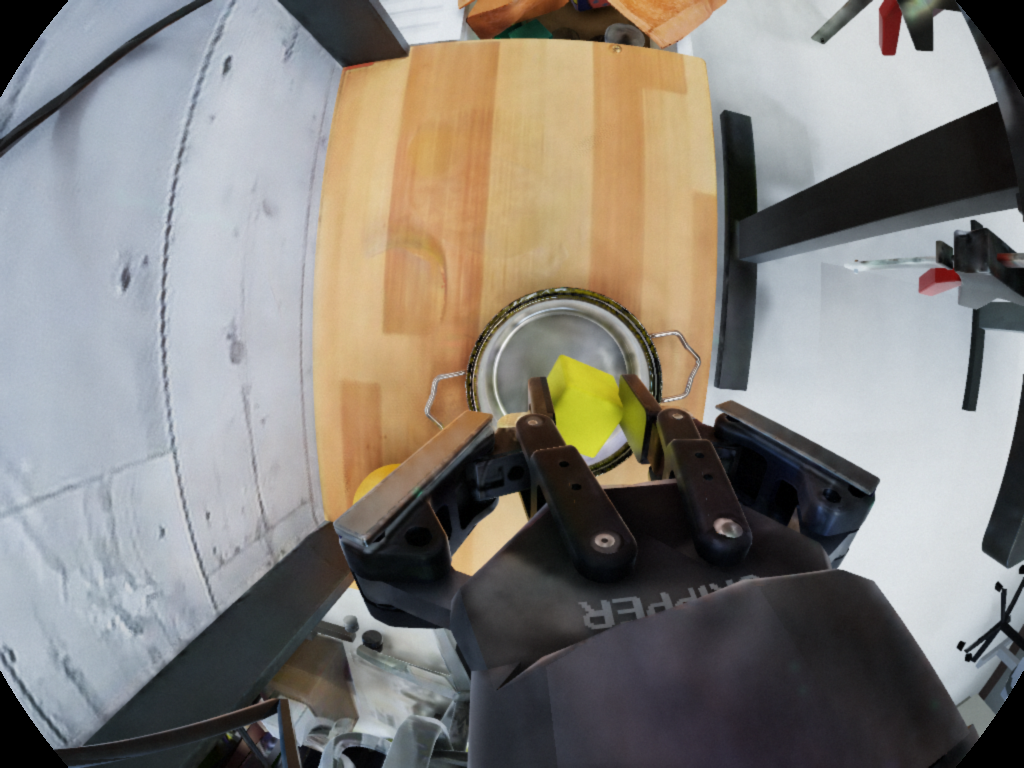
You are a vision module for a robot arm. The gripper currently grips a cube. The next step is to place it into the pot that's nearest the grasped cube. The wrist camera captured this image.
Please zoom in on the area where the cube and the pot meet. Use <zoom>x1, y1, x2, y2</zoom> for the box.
<zoom>350, 160, 760, 570</zoom>
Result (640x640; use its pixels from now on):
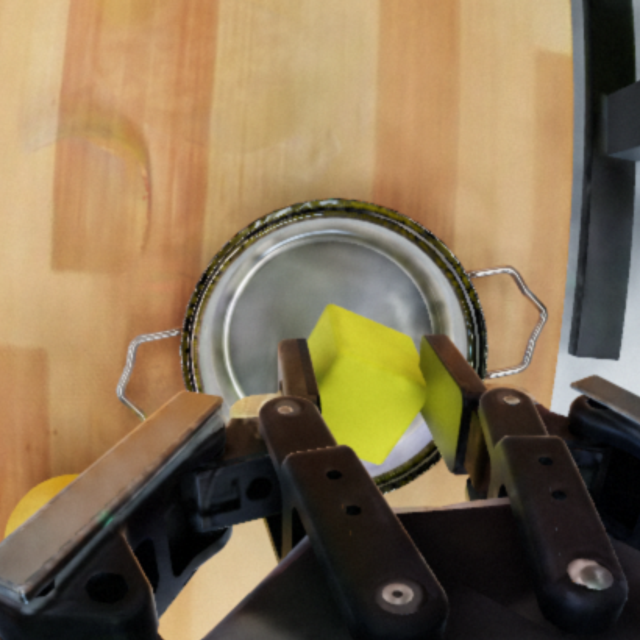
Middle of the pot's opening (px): (335, 357)
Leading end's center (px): (348, 357)
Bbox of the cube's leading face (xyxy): [284, 300, 412, 408]
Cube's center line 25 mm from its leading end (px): (360, 405)
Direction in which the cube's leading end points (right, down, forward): [0.00, -0.51, 0.86]
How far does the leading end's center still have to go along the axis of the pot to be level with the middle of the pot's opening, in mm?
Unclear from nearly end-on: about 0 to 16 mm. A side view would settle it.
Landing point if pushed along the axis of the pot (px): (346, 351)
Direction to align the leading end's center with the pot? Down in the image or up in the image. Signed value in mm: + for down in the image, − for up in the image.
1.7
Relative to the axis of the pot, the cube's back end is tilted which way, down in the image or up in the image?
Down
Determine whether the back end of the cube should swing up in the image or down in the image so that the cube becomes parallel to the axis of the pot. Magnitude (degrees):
Up, 21°
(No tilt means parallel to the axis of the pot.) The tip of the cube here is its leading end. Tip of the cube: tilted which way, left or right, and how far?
5° to the left
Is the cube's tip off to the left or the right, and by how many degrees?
The left, 5°
